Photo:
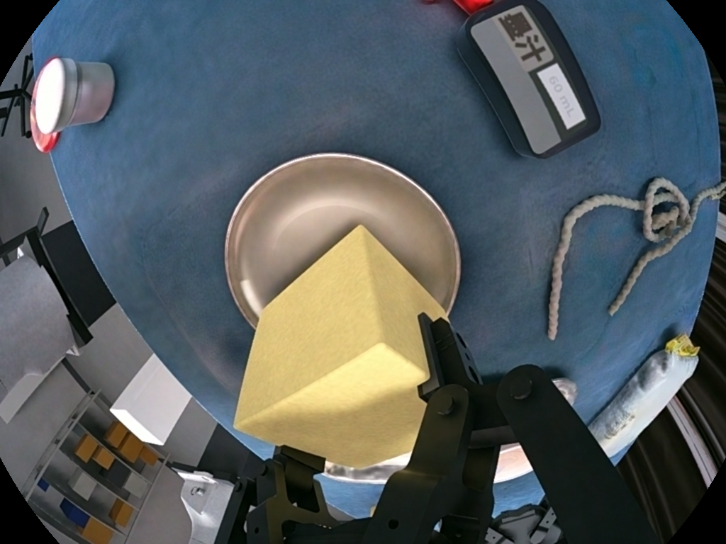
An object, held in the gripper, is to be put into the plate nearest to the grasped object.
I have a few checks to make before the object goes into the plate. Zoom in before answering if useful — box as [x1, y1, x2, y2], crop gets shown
[150, 20, 590, 460]
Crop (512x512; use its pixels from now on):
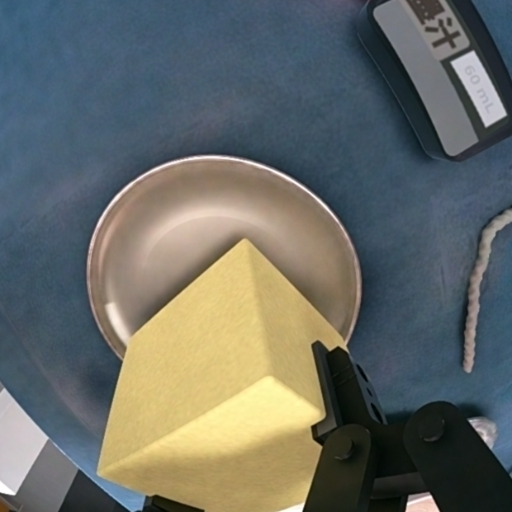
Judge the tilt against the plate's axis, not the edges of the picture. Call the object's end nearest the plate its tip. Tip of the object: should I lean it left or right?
Right.
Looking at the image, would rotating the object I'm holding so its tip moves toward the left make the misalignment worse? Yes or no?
Yes
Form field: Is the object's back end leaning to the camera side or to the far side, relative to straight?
The back end leans 4° to the far side.
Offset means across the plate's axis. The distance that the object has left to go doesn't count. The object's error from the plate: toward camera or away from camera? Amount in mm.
Away from camera, 5.8 mm.
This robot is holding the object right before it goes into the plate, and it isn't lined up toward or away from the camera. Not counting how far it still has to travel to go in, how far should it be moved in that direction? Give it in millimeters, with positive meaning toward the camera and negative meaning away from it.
+5.8 mm
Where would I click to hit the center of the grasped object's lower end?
[238, 338]
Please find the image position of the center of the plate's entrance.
[214, 307]
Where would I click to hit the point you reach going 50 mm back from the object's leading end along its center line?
[247, 435]
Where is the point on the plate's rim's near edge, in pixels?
[250, 164]
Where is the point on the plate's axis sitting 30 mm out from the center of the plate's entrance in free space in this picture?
[201, 346]
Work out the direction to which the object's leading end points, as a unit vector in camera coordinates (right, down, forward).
[-0.08, -0.55, 0.83]
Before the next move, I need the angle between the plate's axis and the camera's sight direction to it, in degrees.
32 deg
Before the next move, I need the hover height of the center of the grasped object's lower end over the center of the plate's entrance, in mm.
11.1 mm
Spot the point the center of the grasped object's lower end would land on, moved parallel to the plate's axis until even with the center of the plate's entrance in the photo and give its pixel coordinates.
[240, 325]
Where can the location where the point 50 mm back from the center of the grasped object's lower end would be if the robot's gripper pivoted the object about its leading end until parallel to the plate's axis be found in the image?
[221, 425]
